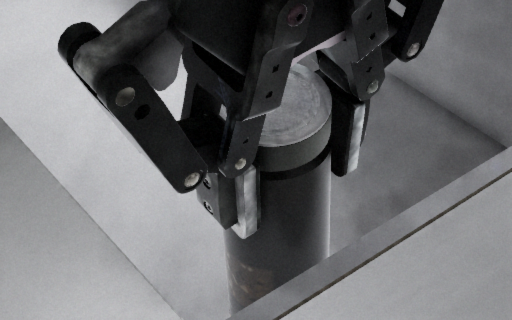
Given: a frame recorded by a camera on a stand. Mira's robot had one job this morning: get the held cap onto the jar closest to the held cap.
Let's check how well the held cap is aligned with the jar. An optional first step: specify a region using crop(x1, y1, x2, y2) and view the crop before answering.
crop(140, 0, 380, 240)
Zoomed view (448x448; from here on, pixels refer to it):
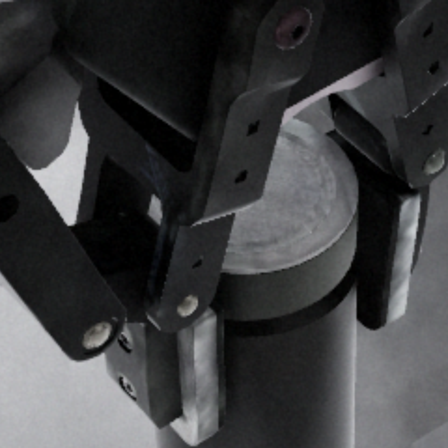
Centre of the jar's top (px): [247, 263]
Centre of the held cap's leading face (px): [244, 236]
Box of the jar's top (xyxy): [139, 198, 355, 336]
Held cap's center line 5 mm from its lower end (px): [244, 217]
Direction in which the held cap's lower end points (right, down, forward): [0.02, 0.67, 0.74]
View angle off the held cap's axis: 44 degrees
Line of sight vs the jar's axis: 50 degrees
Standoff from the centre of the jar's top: 6.5 mm
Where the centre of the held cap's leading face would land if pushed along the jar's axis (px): [245, 264]
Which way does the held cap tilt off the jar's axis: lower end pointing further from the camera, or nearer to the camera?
Further
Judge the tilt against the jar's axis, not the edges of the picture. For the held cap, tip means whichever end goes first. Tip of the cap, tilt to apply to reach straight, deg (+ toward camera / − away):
7°
